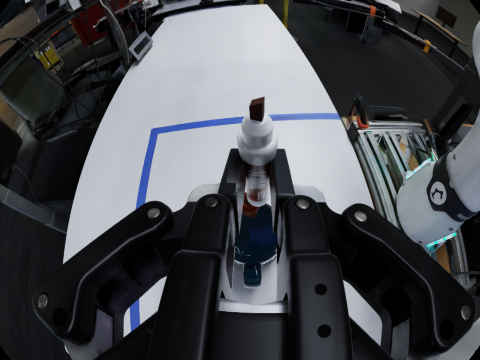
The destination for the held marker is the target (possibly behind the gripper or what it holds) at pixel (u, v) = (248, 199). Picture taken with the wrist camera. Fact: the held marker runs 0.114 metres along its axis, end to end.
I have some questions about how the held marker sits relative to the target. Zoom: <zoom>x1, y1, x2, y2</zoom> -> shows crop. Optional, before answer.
<zoom>200, 140, 300, 240</zoom>
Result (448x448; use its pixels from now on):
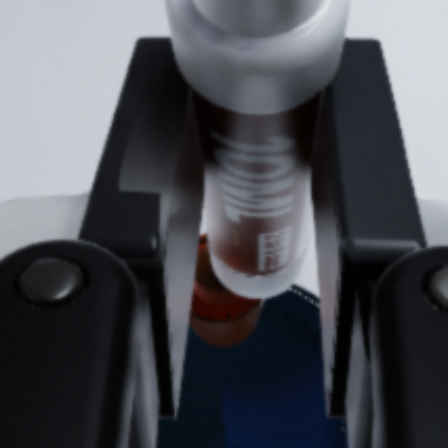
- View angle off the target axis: 21.9°
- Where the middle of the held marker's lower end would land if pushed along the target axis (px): [258, 254]
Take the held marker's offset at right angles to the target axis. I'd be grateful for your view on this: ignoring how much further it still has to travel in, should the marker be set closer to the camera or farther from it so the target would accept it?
closer
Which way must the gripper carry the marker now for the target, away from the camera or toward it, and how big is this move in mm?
Toward the camera, 1.7 mm.
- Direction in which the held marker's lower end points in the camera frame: [0.08, 0.35, 0.93]
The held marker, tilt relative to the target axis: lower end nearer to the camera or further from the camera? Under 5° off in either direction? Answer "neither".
Further
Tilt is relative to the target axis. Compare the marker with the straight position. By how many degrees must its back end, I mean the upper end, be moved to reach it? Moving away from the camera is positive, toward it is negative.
+7.1°
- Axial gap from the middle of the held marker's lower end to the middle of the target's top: 1.1 mm
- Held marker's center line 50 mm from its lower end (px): [258, 152]
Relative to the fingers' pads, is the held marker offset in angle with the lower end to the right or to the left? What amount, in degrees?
Right, 0.2°
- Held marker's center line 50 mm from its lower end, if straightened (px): [257, 111]
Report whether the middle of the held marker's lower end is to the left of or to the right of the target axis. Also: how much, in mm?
Right, 7.5 mm
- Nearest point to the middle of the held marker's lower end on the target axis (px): [218, 263]
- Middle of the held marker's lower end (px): [258, 252]
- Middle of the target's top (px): [218, 265]
